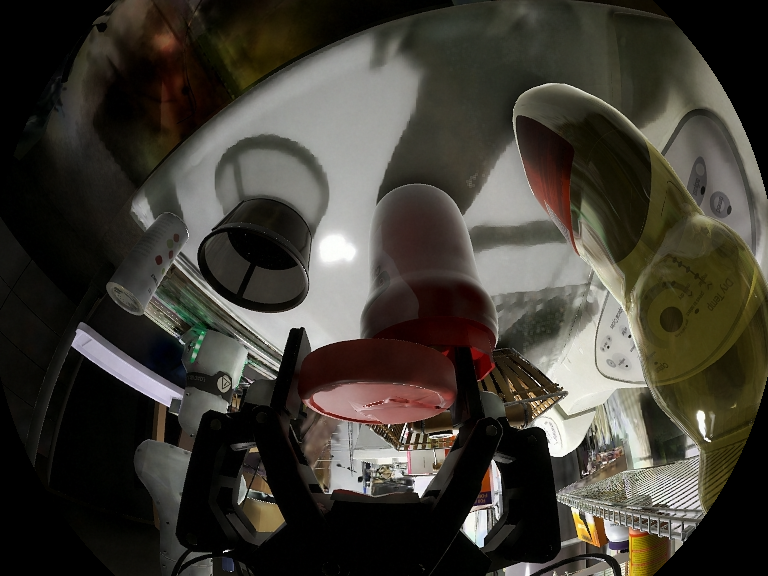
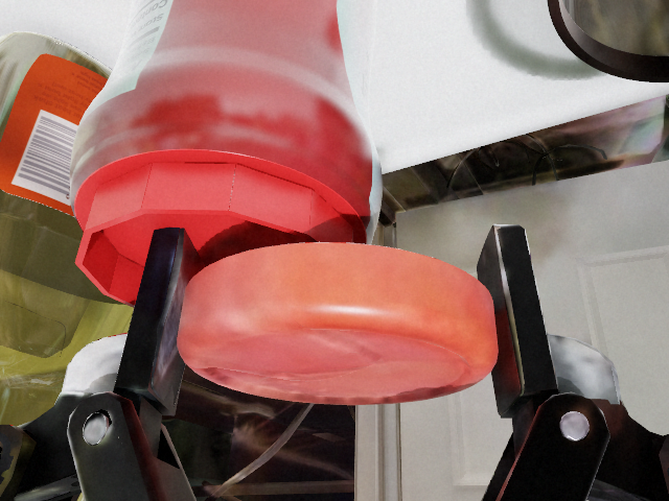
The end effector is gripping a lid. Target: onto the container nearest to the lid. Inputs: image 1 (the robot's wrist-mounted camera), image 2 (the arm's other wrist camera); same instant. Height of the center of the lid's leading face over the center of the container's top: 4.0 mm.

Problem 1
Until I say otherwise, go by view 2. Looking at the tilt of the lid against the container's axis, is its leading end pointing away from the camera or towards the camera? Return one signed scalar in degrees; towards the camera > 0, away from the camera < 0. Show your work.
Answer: If it were straight, the lid would be seen about 67° from end-on
It's seen about 68° from end-on
Its back end leans 68 - 67 = 1° away from the camera, so its leading end points towards the camera
=> 1
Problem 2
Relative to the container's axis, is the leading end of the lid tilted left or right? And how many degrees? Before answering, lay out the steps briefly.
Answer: Leading end at (338, 311)
10 mm back along its center line: (336, 356)
If it were straight, that would be at (336, 355)
The difference has a component of 0.1 px right
At about 4.77 px/mm, that's 0.1 / 4.77 = 0.0 mm
Its back end leans asin(0.0 / 10) = 0° that way
=> 0°
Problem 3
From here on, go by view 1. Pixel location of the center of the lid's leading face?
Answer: (377, 377)
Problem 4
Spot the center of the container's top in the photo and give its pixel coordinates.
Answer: (432, 374)
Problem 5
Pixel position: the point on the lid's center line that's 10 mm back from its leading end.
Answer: (377, 399)
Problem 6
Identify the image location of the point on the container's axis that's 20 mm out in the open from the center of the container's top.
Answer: (436, 416)
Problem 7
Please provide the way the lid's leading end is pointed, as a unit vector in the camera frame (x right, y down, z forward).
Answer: [0.01, -0.74, 0.67]
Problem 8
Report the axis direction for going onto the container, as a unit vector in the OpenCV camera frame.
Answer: [0.01, -0.75, 0.66]
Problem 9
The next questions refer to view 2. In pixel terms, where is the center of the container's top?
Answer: (219, 283)
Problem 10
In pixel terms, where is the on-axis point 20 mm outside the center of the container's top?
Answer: (205, 374)
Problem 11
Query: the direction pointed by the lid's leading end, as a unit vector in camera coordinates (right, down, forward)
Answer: [0.04, -0.88, 0.46]
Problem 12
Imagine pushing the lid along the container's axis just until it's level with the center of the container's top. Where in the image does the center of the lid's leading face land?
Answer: (339, 294)
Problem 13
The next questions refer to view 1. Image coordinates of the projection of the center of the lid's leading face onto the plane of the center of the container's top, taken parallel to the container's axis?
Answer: (377, 368)
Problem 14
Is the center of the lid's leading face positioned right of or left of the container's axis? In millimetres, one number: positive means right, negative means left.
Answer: -24.5
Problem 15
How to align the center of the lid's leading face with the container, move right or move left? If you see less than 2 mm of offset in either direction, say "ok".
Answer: Right
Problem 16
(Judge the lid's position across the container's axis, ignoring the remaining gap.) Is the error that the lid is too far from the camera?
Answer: No
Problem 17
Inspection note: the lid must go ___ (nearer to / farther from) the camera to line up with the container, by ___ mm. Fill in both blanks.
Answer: Farther from, 8.9 mm
